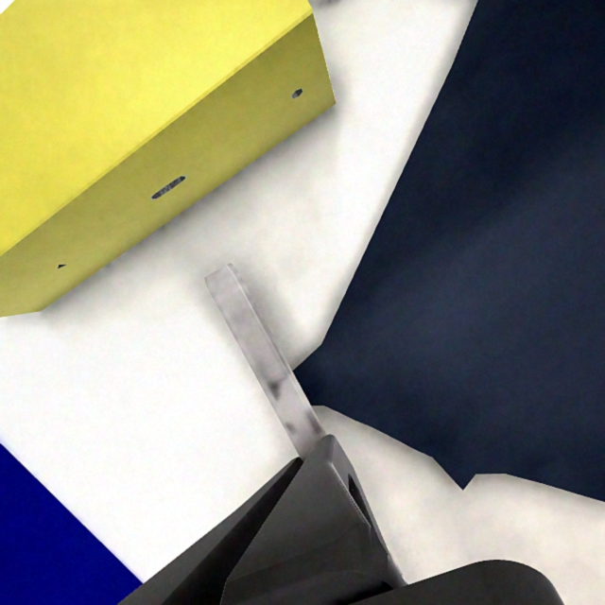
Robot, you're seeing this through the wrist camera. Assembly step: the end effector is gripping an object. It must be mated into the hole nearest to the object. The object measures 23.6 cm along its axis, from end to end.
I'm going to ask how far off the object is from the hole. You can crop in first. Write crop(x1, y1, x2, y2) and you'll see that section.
crop(70, 130, 320, 380)
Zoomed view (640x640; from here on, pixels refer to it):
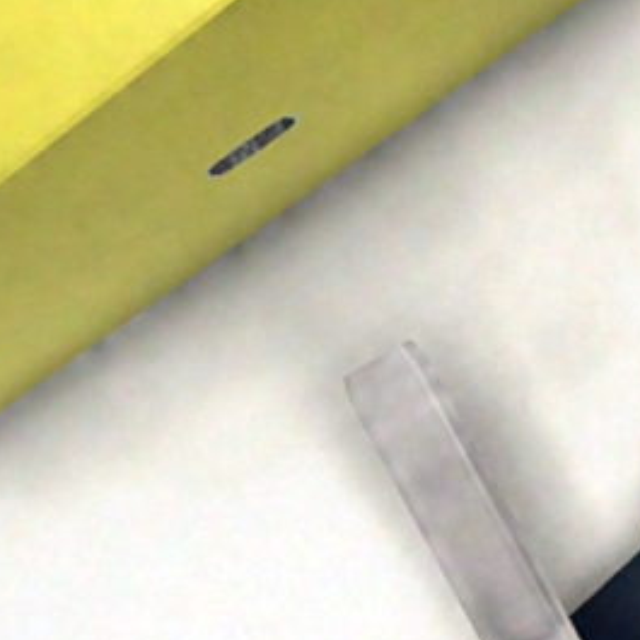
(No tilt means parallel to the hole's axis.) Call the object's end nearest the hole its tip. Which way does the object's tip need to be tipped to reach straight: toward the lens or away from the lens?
Away from the lens, by 3.1°.
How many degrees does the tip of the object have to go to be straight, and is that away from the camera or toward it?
3.1°, away from the camera
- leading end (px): (376, 359)
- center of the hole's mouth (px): (251, 146)
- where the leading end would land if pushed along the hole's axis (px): (248, 135)
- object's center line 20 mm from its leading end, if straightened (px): (458, 500)
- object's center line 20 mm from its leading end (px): (454, 502)
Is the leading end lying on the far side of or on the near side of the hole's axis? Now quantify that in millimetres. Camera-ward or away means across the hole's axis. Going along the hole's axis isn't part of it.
3 mm to the near side
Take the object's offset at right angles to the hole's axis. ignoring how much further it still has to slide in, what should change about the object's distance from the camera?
make it farther
